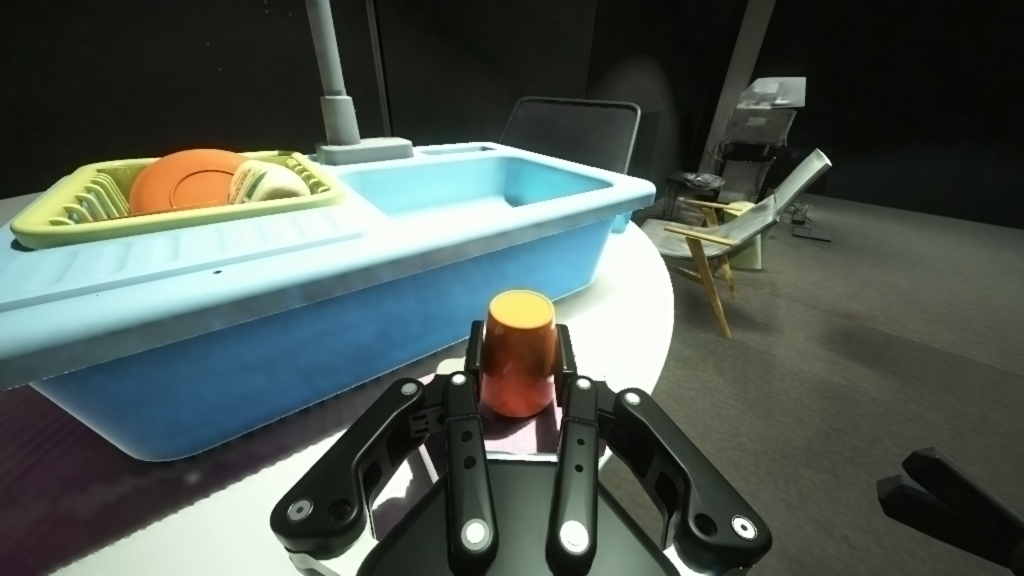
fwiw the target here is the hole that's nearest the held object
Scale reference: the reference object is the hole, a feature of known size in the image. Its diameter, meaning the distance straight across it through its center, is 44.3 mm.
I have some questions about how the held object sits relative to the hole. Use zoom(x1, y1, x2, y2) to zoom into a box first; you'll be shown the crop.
zoom(420, 270, 610, 460)
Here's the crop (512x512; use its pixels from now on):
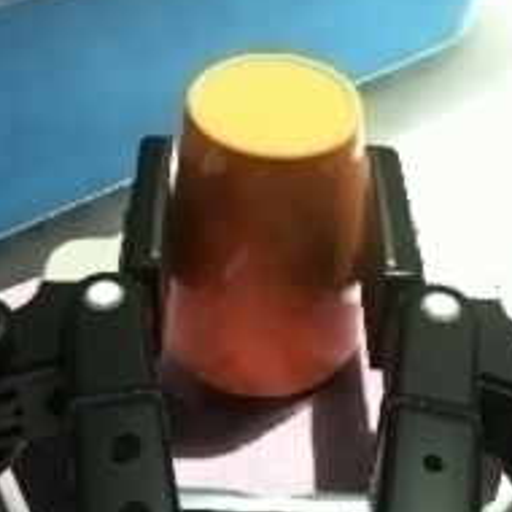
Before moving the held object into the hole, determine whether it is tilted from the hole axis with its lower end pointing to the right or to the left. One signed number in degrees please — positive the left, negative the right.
1
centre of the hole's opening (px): (240, 323)
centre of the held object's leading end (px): (259, 313)
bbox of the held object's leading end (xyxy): [160, 243, 359, 397]
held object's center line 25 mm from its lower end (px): (266, 221)
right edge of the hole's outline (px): (348, 328)
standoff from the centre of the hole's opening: 3.1 mm
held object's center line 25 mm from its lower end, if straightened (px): (265, 219)
